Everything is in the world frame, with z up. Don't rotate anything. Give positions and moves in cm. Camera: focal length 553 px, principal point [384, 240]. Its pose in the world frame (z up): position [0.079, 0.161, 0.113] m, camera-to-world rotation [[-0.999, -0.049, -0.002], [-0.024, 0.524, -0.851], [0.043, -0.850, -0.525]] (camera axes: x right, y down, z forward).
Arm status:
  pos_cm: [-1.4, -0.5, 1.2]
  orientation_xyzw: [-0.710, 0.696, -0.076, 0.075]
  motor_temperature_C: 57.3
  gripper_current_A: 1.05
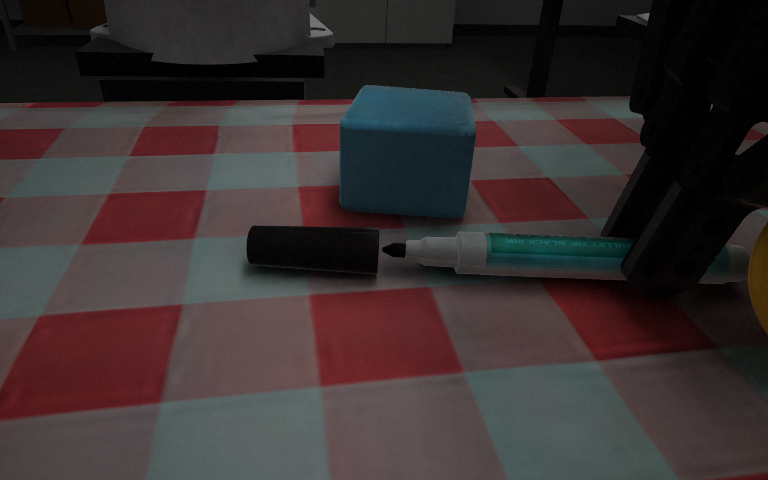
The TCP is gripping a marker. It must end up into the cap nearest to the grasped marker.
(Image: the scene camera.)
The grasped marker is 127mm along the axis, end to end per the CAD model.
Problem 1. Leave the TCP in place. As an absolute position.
[-1.4, -0.5, 1.2]
